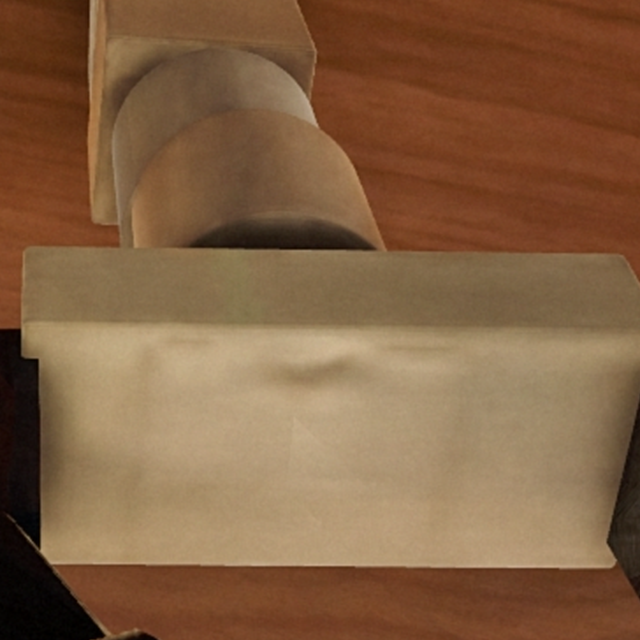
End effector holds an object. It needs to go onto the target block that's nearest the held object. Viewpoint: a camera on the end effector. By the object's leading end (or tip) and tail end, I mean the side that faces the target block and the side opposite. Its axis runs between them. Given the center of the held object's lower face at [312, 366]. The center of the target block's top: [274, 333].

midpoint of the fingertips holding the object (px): [316, 401]
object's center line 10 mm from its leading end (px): [325, 422]
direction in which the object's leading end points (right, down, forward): [-0.01, -0.51, 0.86]
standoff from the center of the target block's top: 8 mm
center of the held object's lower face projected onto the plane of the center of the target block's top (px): [301, 327]
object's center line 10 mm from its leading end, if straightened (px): [326, 418]
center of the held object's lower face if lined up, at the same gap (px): [283, 372]
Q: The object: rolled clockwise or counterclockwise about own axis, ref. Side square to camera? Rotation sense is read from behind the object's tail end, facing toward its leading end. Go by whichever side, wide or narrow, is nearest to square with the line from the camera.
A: clockwise
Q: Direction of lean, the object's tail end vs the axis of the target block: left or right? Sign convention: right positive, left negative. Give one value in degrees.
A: -1
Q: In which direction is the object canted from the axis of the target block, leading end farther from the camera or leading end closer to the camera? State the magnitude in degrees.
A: 3° closer
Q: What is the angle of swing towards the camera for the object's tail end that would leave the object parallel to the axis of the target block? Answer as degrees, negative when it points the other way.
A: 3
